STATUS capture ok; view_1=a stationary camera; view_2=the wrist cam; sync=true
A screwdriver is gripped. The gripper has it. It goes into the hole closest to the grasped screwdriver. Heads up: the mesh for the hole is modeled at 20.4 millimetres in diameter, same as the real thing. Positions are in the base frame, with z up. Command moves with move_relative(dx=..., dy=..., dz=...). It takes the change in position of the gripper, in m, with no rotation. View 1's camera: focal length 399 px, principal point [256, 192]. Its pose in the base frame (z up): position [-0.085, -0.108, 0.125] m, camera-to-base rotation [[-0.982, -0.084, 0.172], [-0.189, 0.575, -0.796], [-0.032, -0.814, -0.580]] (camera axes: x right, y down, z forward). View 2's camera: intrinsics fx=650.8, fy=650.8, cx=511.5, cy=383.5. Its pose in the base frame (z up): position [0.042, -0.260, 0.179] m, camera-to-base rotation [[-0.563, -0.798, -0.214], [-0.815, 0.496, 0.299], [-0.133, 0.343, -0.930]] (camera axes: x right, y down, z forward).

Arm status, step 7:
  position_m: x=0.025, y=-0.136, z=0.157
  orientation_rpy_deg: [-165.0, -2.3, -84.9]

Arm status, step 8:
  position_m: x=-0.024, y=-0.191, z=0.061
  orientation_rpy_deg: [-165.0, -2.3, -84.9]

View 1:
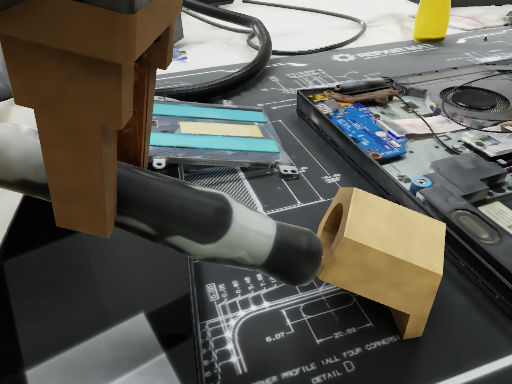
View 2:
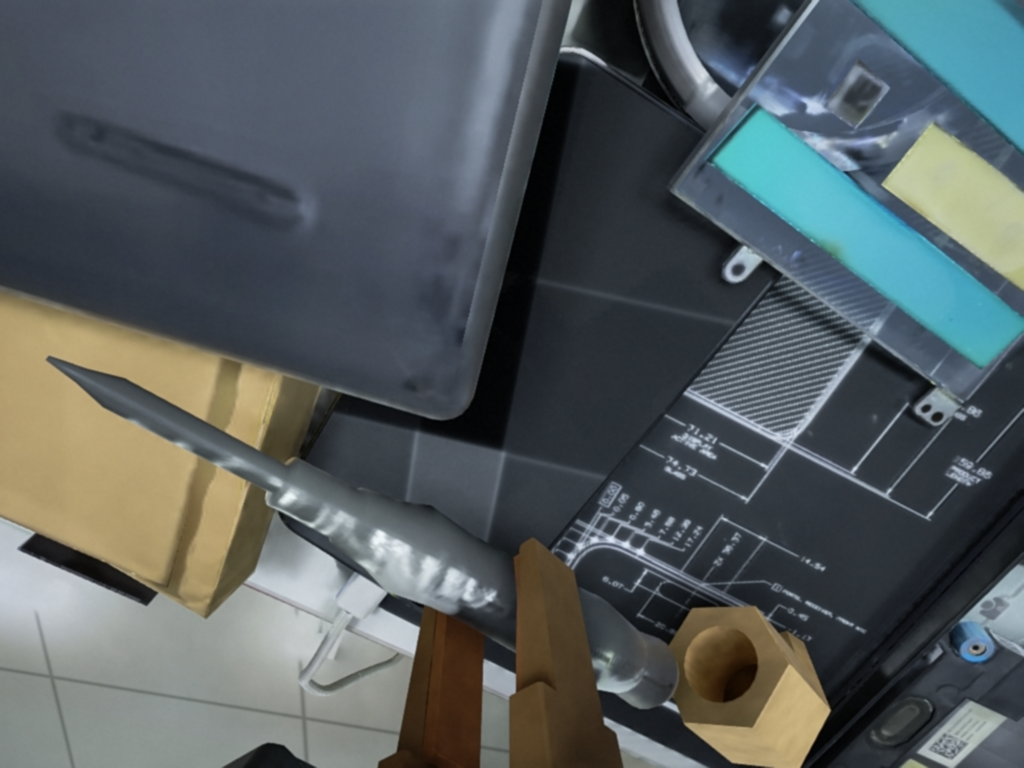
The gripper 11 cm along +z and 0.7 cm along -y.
move_relative(dx=0.000, dy=-0.007, dz=0.110)
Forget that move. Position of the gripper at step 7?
x=0.025, y=-0.136, z=0.157
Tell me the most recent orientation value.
[-165.0, -2.3, -84.9]
